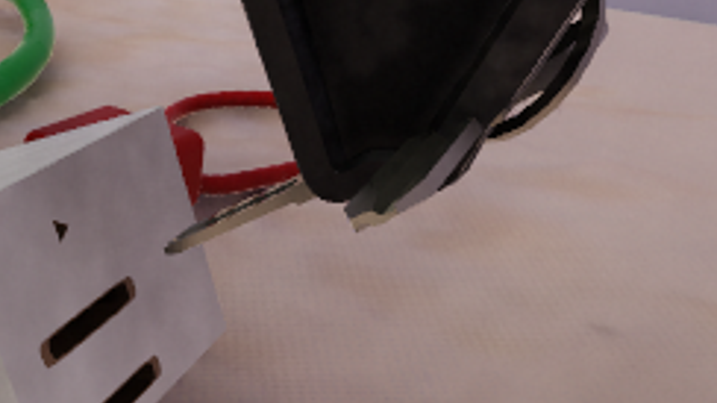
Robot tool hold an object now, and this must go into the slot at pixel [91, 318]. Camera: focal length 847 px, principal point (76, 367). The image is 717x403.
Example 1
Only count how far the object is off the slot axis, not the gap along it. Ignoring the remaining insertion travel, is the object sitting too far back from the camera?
Yes.

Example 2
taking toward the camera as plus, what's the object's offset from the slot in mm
-3.8 mm

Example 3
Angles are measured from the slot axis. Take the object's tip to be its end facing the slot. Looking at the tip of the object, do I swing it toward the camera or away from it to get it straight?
Toward

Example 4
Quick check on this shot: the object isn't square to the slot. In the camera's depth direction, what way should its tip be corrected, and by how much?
Toward the camera, 3.7°

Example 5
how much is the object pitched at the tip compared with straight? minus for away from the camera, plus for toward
-3.7°

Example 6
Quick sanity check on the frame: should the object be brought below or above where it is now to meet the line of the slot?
Below

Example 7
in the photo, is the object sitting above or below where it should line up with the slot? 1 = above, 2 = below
1

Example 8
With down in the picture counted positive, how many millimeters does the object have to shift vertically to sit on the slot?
7.3 mm

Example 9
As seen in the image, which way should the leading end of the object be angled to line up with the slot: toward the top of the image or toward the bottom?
top
